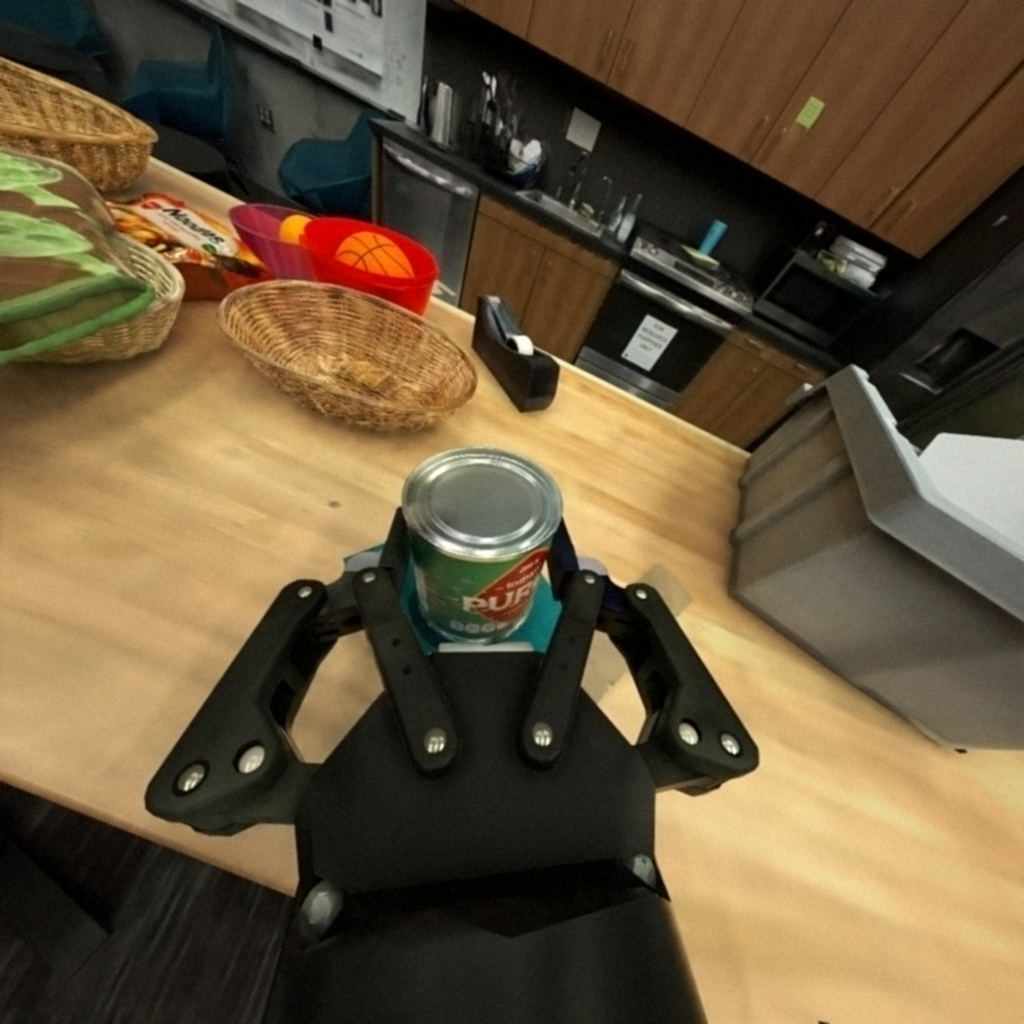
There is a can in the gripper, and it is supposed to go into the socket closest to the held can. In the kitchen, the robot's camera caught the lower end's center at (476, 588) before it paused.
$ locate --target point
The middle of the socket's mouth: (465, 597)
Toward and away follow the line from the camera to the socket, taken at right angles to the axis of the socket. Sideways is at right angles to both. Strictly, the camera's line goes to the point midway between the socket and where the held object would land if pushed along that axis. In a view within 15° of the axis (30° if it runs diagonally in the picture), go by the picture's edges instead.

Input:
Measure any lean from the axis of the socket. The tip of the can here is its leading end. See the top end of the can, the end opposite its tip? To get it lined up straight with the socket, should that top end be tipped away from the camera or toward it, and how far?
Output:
Toward the camera, 3 degrees.
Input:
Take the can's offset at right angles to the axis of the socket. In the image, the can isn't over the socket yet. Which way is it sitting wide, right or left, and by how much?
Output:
Right, 3 mm
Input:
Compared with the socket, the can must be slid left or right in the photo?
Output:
Left
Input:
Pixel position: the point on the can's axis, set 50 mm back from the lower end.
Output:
(481, 532)
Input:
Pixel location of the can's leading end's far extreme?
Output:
(499, 547)
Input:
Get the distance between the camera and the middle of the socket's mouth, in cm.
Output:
21.0 cm
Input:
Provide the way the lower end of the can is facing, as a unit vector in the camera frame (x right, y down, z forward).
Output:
[-0.12, 0.70, 0.71]
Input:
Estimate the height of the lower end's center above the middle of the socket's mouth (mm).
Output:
14 mm
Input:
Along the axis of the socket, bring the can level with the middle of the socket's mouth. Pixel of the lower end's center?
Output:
(471, 597)
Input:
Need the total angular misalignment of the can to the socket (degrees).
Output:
13°
